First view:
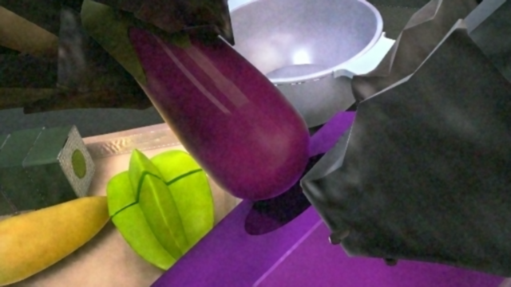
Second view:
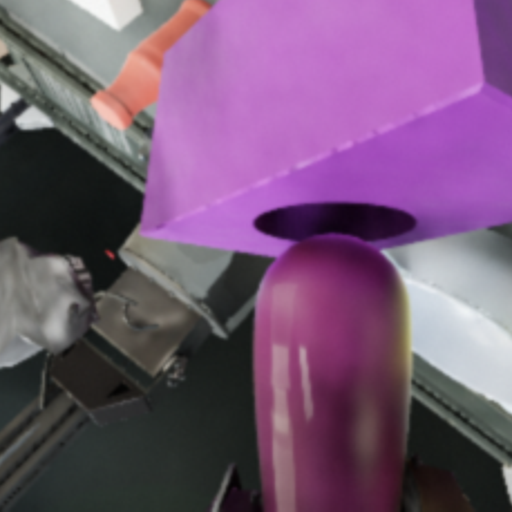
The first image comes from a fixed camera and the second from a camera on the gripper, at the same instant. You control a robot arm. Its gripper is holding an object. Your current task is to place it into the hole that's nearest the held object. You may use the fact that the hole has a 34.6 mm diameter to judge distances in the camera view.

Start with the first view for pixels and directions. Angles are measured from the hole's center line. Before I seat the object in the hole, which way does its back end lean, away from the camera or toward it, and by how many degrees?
Toward the camera, by 5 degrees.

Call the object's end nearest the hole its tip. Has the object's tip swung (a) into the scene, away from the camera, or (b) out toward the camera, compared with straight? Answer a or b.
a

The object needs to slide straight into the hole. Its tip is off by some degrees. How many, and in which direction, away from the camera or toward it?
5 degrees, away from the camera.

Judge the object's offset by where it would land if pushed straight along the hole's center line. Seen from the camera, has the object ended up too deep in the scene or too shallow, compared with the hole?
Too deep

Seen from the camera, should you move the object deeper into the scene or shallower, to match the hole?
Shallower

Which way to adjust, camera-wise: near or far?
Near.

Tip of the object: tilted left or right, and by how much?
Right by 3°

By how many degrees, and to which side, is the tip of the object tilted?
3° to the right

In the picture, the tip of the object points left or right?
right

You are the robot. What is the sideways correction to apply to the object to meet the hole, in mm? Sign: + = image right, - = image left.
-1.4 mm

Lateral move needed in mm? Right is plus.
-1.4 mm

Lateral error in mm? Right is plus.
1.4 mm
